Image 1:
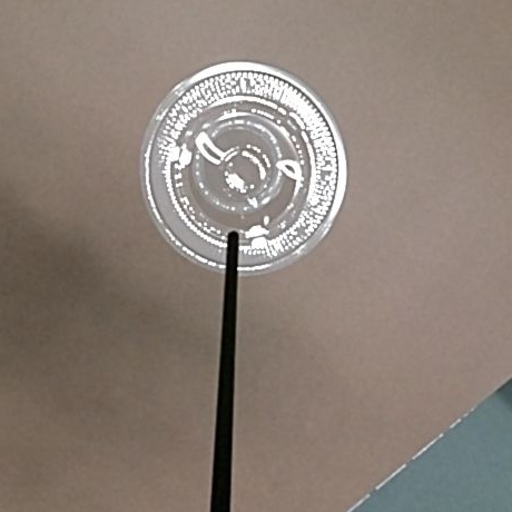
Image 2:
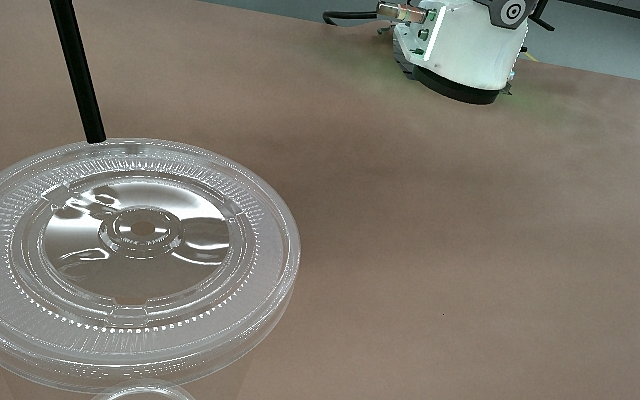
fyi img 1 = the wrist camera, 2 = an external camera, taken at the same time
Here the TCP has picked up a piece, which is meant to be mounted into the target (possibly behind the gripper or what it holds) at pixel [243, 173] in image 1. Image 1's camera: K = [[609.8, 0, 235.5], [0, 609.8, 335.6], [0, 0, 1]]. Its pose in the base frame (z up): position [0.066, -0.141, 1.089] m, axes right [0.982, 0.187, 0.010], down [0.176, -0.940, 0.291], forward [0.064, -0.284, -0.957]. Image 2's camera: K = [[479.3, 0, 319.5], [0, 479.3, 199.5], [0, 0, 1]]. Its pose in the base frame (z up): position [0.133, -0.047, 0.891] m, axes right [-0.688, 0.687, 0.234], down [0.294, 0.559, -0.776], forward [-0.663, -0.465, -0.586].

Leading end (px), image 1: (233, 236)
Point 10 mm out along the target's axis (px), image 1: (244, 174)
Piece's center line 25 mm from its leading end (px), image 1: (231, 264)
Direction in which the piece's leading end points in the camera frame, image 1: [0.02, -0.63, 0.78]
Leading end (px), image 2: (97, 141)
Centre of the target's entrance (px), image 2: (143, 223)
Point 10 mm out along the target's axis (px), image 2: (143, 198)
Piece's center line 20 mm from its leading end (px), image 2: (80, 77)
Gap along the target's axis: 13.3 mm
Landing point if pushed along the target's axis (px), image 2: (98, 174)
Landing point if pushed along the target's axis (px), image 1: (233, 232)
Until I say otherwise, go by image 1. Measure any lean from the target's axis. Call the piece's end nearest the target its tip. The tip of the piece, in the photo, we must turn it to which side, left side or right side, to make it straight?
left
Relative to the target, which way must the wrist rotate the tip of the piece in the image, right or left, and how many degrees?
Left, 1.7 degrees
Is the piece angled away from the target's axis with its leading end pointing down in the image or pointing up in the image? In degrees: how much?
21.8° up
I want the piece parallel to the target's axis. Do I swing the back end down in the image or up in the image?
Up
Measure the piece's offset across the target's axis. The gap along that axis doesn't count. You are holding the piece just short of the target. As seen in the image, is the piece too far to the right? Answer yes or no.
No
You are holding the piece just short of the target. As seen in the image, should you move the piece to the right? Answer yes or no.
Yes
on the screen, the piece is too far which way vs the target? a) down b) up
a
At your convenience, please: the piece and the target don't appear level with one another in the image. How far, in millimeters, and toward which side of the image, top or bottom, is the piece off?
Toward the bottom, 28.2 mm
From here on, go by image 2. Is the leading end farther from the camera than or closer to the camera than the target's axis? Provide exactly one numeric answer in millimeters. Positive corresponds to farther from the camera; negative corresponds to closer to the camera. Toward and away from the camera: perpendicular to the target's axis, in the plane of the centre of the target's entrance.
25.5
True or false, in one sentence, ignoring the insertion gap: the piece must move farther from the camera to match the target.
False, it must not move farther from the camera.
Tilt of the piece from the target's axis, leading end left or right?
Right
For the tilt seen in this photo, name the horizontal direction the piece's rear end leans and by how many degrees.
Left, 11.6°
